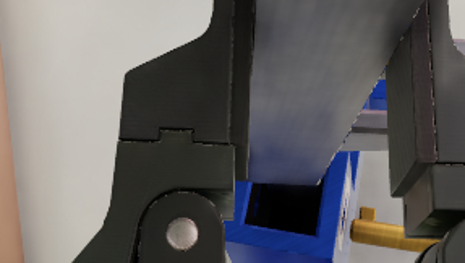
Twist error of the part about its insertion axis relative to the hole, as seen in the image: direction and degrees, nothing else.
counterclockwise 8.5°
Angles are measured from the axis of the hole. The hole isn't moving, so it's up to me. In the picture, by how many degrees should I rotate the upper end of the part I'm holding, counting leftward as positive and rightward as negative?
4.9°
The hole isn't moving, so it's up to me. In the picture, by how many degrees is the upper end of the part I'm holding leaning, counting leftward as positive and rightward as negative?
-4.9°
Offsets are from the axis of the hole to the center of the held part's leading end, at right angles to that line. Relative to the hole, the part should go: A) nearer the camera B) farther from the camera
A
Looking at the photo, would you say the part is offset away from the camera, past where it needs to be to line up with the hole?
Yes
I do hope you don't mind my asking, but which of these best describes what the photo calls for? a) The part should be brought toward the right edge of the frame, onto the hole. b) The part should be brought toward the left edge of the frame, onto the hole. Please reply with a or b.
b
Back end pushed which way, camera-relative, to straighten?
Away from the camera.
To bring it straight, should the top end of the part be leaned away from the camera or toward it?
Lean it 12.2 degrees away from the camera.
